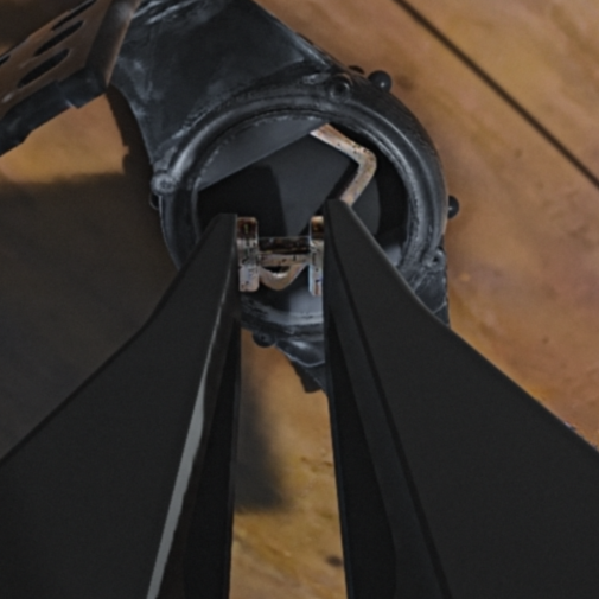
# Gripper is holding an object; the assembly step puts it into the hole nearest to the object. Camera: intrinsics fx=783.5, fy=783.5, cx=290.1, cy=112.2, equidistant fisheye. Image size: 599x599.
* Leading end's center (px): (283, 248)
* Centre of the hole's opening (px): (298, 224)
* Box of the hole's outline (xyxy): [189, 116, 412, 320]
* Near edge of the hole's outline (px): (320, 118)
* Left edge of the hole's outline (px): (188, 201)
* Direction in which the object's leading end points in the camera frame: [-0.01, -0.59, 0.81]

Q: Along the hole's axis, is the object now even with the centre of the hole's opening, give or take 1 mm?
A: No
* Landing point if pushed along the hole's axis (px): (289, 222)
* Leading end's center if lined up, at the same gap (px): (294, 250)

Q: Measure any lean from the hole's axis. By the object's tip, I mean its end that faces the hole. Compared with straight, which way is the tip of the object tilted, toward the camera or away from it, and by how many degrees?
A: Toward the camera, 18°

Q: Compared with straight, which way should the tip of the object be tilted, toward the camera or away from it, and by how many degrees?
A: Away from the camera, 18°
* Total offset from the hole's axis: 1.6 mm
